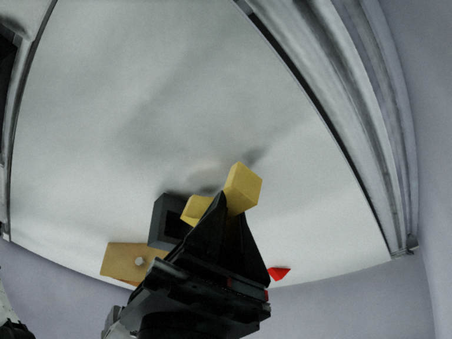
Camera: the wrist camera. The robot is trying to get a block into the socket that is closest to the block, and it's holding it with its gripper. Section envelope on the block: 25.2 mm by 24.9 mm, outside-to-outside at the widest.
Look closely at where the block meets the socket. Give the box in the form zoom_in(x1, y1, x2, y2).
zoom_in(150, 150, 280, 280)
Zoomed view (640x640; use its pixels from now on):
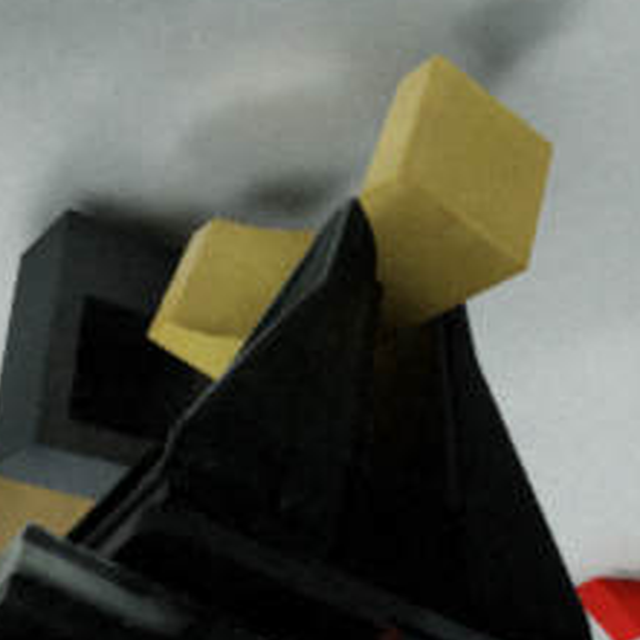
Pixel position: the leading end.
x=222, y=318
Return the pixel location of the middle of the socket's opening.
x=136, y=372
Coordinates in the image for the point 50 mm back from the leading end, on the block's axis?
x=378, y=223
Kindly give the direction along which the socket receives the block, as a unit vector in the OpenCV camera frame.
[-0.60, 0.47, 0.65]
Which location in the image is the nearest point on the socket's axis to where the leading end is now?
x=177, y=346
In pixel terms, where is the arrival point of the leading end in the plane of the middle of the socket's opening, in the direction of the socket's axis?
x=179, y=345
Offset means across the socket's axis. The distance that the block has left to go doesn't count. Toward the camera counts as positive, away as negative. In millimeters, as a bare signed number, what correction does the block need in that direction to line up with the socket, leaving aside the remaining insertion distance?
12
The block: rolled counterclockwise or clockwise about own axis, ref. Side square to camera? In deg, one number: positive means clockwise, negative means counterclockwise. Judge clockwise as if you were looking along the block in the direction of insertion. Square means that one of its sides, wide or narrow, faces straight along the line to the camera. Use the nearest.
-31
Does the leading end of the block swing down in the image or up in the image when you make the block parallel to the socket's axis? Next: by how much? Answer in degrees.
Down, 1°
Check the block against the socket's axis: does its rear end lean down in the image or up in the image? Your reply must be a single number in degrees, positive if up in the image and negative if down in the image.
-1
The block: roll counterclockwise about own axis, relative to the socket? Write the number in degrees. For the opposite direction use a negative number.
-17
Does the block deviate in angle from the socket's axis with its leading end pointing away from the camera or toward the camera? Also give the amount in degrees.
Away, 2°
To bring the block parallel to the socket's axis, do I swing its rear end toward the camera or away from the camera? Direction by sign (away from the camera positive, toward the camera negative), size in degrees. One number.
2
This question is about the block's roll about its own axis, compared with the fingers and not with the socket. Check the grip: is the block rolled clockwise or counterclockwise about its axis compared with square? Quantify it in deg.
Clockwise, 2°
